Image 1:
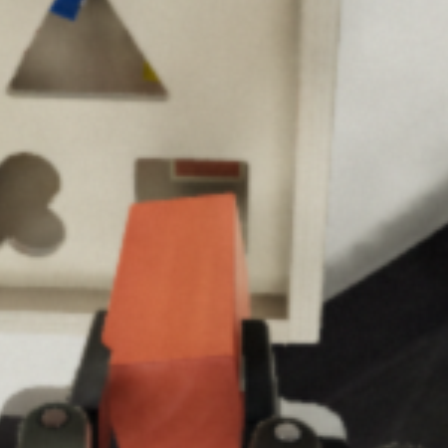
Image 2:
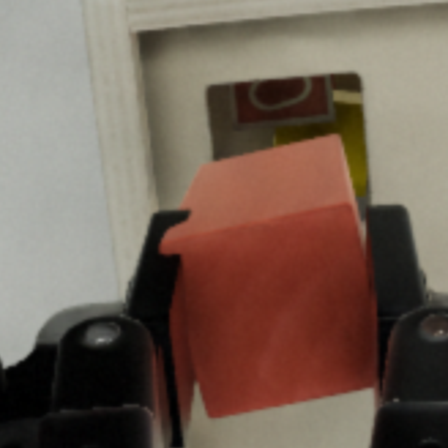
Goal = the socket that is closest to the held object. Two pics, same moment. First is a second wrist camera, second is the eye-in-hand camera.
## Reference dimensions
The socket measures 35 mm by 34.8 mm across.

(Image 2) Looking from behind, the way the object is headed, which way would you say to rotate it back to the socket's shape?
Clockwise.
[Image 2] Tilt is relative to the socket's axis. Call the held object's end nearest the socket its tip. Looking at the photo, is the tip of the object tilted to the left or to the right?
To the right.
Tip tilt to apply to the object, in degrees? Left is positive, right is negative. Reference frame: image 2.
+2°
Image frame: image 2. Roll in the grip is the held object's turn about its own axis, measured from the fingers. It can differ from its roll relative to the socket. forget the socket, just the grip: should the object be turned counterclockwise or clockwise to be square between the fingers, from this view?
clockwise
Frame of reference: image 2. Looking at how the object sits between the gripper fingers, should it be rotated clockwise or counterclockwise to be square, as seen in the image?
Clockwise
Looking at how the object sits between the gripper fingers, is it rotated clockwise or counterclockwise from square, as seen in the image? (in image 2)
Counterclockwise
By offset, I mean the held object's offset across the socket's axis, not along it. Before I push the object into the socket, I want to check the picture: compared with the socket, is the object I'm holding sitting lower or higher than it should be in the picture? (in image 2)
lower
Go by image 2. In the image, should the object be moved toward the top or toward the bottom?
Top
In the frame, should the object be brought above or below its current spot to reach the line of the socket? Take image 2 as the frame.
Above
